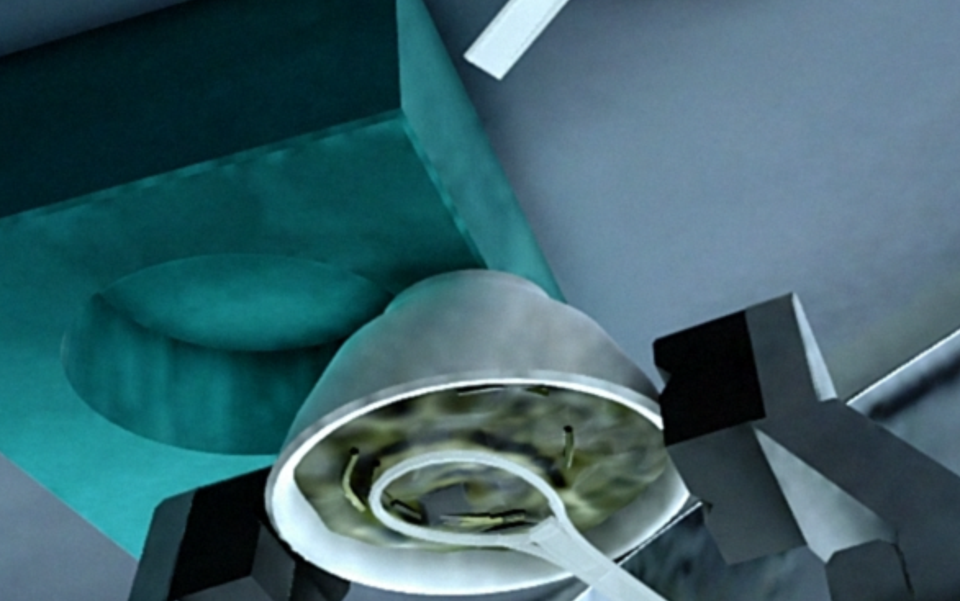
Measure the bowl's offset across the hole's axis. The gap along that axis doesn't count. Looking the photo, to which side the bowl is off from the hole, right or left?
Right
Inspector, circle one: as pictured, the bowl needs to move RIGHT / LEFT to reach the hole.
Left
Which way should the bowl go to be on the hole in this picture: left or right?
left
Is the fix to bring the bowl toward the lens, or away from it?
Away from the lens, 13 mm.
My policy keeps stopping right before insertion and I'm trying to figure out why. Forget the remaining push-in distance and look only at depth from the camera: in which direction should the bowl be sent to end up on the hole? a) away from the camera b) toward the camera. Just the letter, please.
a
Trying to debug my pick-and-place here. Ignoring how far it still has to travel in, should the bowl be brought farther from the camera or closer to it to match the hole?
Farther
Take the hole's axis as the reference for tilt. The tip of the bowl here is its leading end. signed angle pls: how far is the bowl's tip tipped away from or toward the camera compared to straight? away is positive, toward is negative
+2.0°
